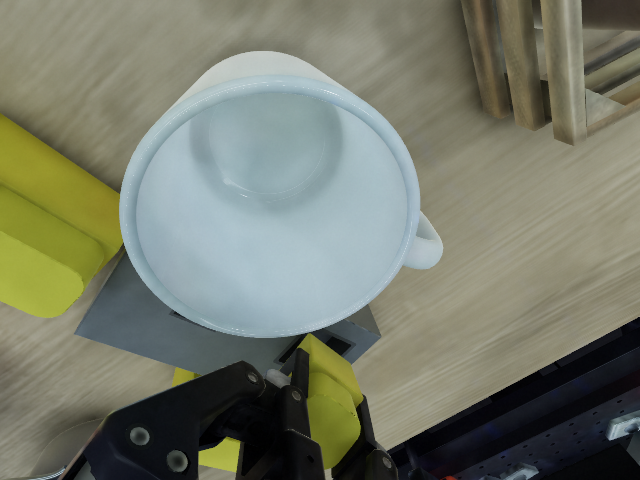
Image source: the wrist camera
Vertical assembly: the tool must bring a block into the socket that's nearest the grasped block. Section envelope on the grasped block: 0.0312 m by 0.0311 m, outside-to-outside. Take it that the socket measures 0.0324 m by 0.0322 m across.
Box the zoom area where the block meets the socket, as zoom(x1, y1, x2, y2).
zoom(220, 230, 470, 480)
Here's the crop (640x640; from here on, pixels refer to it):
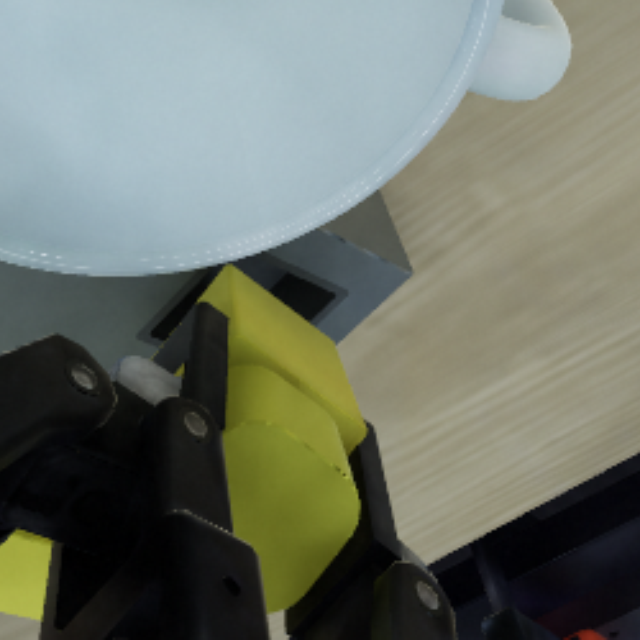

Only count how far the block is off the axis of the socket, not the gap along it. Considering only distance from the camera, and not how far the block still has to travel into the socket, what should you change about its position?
Move it farther from the camera

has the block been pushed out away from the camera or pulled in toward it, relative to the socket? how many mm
pulled in toward the camera, 1.4 mm

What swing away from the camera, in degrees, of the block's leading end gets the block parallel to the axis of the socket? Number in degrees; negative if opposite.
-28

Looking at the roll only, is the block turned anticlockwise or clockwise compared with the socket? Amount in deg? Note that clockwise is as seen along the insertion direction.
clockwise, 3°

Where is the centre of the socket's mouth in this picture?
[243, 314]

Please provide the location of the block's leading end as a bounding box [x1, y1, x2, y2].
[140, 261, 336, 451]

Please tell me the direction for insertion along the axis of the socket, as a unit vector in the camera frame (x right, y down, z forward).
[-0.17, -0.52, 0.83]

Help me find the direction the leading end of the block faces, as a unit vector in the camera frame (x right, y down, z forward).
[-0.08, -0.07, 0.99]

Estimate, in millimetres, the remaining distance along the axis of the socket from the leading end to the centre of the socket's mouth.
12.4 mm

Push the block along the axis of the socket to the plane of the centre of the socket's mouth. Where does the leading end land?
[231, 313]
